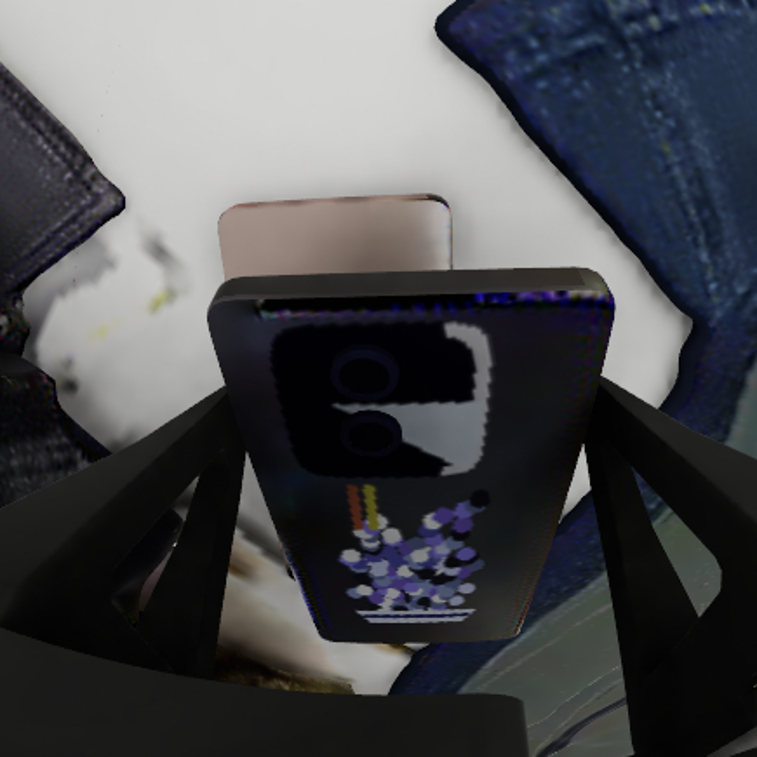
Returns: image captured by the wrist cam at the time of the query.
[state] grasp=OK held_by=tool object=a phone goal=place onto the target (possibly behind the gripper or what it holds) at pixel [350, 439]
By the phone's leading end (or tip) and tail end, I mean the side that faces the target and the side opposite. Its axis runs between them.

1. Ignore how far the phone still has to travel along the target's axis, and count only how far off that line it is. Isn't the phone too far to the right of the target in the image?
Yes
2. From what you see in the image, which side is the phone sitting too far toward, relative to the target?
The right
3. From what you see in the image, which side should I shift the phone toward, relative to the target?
The left
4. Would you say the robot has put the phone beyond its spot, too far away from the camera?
No
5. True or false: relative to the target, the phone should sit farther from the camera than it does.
True
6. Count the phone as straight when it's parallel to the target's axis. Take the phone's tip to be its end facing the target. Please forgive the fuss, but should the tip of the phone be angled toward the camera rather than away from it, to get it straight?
No
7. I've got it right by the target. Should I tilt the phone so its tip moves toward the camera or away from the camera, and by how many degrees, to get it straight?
Tip away from the camera, 12°
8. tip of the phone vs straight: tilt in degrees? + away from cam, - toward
-12°
